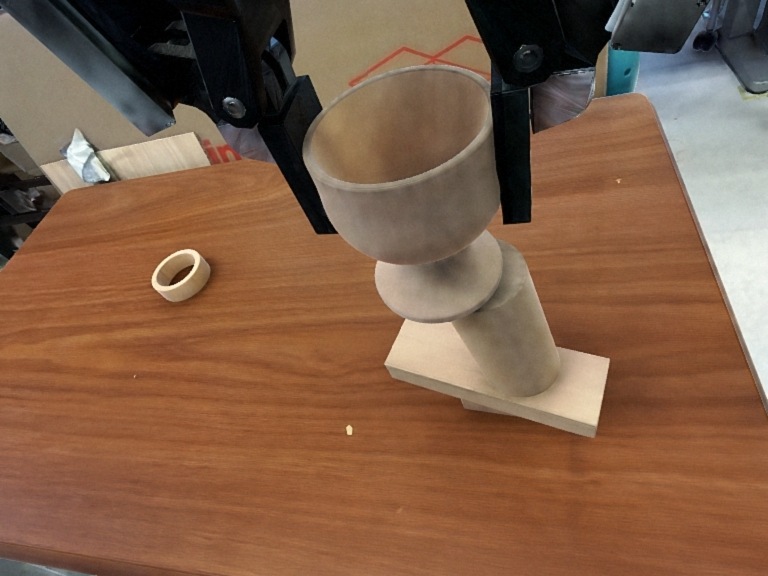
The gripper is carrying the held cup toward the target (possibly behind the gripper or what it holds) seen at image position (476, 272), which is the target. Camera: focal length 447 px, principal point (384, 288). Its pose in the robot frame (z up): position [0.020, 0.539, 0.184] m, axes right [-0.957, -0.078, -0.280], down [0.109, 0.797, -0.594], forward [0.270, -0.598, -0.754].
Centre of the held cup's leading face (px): (438, 271)
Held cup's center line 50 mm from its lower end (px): (403, 147)
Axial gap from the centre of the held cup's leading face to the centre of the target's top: 2 mm
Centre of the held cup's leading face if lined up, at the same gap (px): (475, 268)
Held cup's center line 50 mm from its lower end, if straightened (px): (399, 145)
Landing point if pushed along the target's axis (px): (439, 275)
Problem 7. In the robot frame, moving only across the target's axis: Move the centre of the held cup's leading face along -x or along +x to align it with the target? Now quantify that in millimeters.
-x, 12 mm
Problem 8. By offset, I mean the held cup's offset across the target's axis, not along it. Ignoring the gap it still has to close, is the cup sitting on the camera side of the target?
No
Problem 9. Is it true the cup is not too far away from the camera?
No
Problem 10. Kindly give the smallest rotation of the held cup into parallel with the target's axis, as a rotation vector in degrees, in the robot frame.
[1, 1, 0]
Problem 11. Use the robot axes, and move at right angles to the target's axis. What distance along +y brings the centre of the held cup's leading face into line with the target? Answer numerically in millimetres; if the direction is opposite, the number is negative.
1
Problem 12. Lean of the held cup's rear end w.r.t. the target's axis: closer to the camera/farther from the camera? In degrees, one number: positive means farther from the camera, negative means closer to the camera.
-1
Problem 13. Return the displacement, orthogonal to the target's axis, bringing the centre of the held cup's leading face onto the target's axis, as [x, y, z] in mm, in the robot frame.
[-12.2, 0.6, 0.0]
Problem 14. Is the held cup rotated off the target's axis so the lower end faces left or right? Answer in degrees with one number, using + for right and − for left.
-1
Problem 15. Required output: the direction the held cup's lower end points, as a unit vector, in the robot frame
[0.02, -0.02, -1.00]
